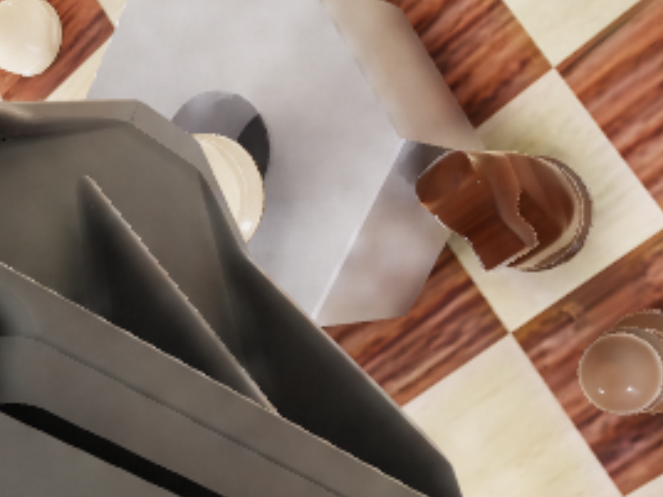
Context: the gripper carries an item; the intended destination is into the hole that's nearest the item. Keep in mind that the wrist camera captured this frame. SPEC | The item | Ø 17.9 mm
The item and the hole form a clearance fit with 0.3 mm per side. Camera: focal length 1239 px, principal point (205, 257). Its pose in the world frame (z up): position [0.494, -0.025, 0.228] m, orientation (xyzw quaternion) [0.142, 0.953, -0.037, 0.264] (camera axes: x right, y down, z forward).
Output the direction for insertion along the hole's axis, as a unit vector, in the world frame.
[0.00, 0.00, -1.00]
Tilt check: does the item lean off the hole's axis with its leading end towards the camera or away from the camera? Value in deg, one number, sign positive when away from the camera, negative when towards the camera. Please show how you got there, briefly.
If it were straight, the item would be seen about 31° from end-on
It's seen about 29° from end-on
Its tail end leans 31 - 29 = 2° towards the camera, so its leading end points away from the camera
=> 2
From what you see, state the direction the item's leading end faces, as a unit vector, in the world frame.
[0.01, -0.08, -1.00]
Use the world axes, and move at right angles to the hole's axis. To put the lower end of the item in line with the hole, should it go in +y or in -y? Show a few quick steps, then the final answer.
Move down in the image ≈ -6.4 mm, along [0.41, 0.91, 0.00]
Move away from the camera ≈ 3.4 mm, along [0.91, -0.41, 0.00]
y: -6.4 × 0.91 + 3.4 × -0.41 = -7.2 mm
=> -y
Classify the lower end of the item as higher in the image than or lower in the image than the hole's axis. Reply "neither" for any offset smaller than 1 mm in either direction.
Lower
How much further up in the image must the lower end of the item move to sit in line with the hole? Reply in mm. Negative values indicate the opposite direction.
6.4
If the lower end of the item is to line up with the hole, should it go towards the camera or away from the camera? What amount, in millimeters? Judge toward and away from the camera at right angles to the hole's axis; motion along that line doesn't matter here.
Away, 3.4 mm
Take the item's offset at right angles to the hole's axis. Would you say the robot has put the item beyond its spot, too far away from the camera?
No
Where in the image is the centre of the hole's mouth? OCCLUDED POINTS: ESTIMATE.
(214, 152)
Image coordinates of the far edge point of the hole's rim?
(162, 147)
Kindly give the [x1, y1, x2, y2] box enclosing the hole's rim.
[162, 90, 269, 214]
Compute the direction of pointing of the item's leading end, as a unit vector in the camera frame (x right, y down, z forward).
[0.48, -0.08, 0.87]
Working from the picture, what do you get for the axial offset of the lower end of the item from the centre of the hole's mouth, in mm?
5.9 mm
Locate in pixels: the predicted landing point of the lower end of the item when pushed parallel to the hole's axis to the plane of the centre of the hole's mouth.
(230, 197)
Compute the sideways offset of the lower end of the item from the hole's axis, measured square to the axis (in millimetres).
7.3 mm
